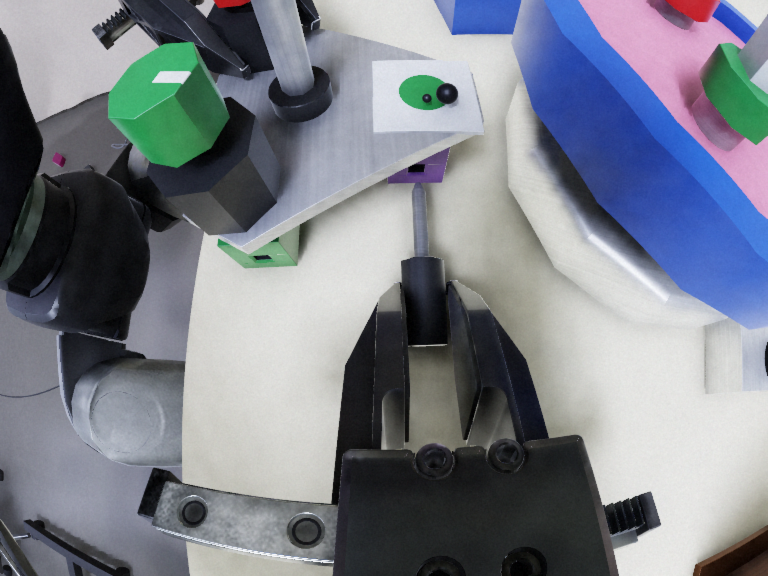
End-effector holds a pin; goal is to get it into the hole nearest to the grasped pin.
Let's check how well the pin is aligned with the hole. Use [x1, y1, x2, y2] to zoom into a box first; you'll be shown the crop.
[320, 140, 480, 300]
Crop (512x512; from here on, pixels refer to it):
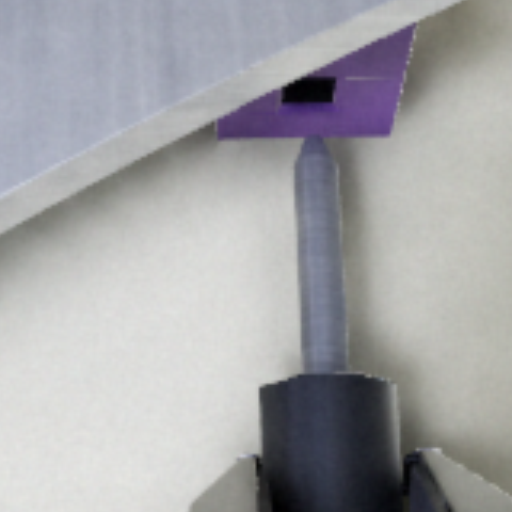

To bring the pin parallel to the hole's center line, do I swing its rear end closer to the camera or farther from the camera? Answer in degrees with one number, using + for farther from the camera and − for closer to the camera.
-4

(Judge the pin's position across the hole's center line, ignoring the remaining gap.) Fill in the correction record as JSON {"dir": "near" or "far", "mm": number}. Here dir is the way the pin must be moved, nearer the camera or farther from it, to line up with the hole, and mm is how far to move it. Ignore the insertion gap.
{"dir": "far", "mm": 4.0}

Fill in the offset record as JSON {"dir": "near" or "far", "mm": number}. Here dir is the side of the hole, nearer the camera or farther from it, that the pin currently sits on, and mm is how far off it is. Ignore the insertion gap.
{"dir": "near", "mm": 4.0}
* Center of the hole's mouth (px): (309, 94)
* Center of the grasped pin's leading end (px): (313, 137)
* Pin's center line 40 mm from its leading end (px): (330, 491)
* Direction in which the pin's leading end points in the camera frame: [-0.02, -0.98, 0.18]
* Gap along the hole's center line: 8.4 mm
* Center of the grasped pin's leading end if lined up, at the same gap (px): (313, 154)
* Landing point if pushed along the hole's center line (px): (308, 75)
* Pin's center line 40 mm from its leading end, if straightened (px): (335, 485)
